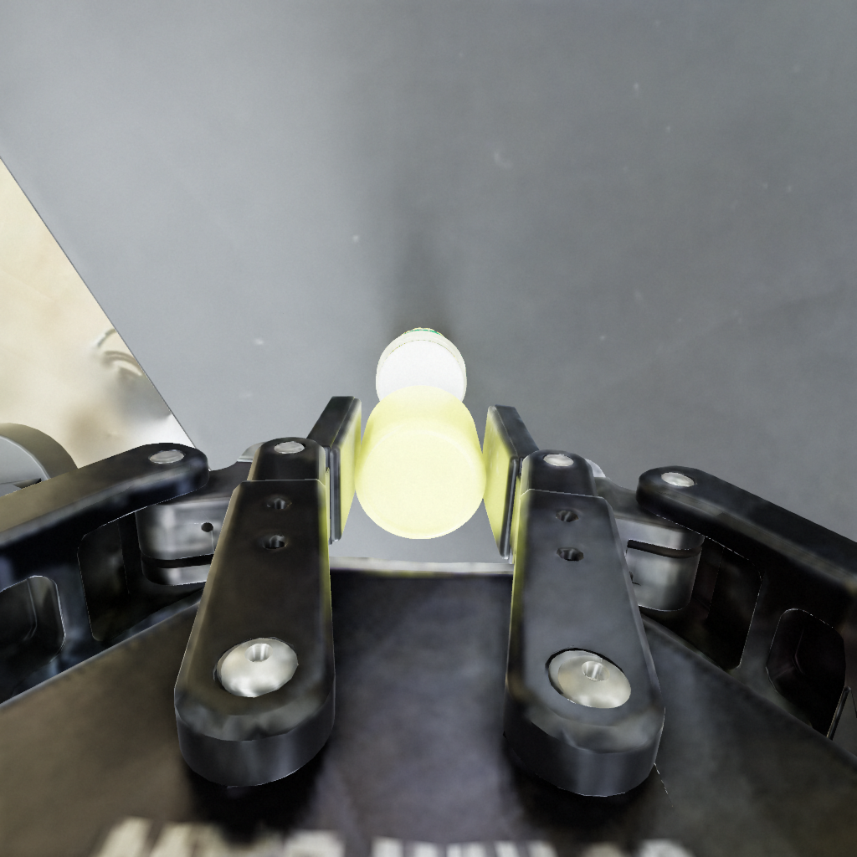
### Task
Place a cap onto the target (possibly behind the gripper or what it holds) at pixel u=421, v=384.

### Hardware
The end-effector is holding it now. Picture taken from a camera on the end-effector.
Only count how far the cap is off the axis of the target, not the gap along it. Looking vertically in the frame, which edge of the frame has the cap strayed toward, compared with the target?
The bottom edge
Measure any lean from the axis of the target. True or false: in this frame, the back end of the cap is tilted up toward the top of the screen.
False
